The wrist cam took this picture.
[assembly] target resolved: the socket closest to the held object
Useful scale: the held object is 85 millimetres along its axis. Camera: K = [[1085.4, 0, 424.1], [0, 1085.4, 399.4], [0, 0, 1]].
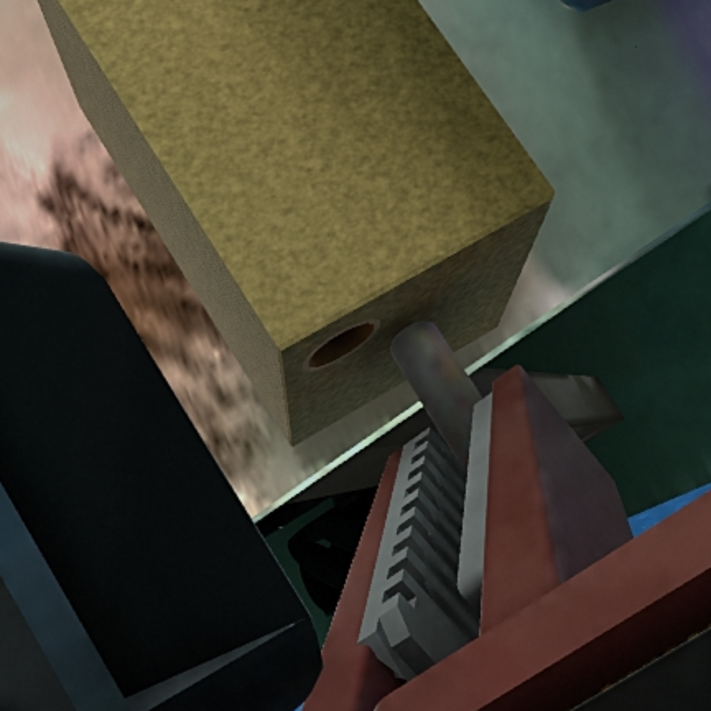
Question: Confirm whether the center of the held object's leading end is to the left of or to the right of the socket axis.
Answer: right
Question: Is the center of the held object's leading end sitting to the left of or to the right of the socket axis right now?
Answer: right
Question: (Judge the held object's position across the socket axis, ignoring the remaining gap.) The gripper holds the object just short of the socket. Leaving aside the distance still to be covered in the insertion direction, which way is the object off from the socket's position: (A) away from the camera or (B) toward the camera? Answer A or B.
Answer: A
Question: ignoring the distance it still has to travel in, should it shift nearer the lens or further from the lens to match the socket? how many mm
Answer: nearer the lens, 7.1 mm
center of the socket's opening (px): (341, 345)
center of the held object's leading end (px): (406, 329)
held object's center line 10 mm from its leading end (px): (451, 396)
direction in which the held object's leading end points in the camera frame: [-0.55, -0.81, 0.19]
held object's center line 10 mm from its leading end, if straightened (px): (450, 396)
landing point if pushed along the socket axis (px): (402, 324)
